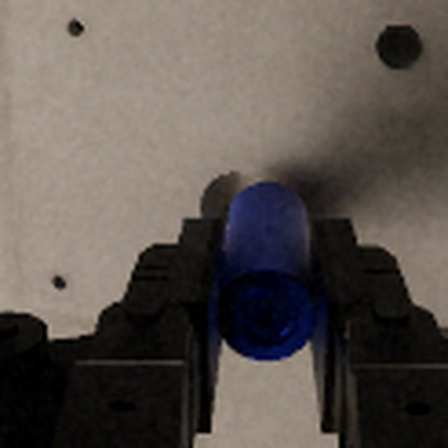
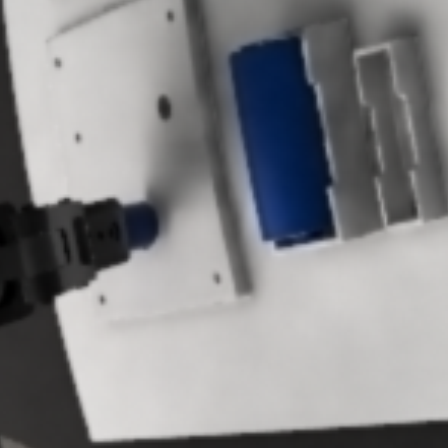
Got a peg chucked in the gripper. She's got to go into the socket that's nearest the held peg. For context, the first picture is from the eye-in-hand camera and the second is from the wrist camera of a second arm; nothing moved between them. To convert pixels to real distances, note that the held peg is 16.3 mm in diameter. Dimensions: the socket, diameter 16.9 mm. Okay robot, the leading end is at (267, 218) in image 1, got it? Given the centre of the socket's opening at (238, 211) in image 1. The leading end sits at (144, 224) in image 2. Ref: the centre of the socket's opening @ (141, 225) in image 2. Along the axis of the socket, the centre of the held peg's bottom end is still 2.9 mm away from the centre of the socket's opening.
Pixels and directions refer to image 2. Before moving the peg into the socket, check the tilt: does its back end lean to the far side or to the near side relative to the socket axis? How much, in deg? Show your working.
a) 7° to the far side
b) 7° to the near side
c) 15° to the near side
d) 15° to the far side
If it were straight, the peg would be seen about 57° from end-on
It's seen about 42° from end-on
Its back end leans 57 - 42 = 15° to the near side, so its leading end points to the far side
Answer: c
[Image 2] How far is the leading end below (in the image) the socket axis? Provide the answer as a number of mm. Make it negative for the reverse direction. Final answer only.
-0.2
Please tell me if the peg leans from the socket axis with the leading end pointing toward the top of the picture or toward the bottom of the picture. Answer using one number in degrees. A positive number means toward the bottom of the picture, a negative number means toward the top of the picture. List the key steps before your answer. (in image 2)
Leading end at (144, 224)
10 mm back along its center line: (128, 227)
If it were straight, that would be at (124, 230)
The difference has a component of 1.0 px toward the top of the picture
At about 2.88 px/mm, that's 1.0 / 2.88 = 0.3 mm
Its back end leans asin(0.3 / 10) = 2° that way, so its leading end points toward the bottom of the picture
Answer: 2
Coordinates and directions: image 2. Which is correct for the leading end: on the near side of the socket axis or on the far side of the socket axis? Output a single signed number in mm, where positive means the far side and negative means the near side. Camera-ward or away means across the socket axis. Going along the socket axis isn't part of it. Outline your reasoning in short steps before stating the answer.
Image 2: leading end at (144, 224), socket at (141, 225)
Image 1: leading end at (267, 218), socket at (238, 211)
Let g be the gap along the axis, d the offset away from image 2's camera, and s the offset downward in image 2
s ≈ -0.2 mm
In image 2 it looks -1.5 mm out along the axis: 0.84 g + 0.54 d = -1.5
In image 1 it looks 5.5 mm across the axis (right is positive): -0.78 d + 0.63 s = 5.5
Solving: g = 2.9 mm, d = -7.2 mm
Answer: -7.2
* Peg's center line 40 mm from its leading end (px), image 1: (266, 295)
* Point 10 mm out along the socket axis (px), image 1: (224, 228)
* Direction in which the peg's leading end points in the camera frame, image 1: [0.00, -0.24, 0.97]
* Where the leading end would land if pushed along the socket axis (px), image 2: (150, 222)
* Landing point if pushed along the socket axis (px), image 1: (271, 213)
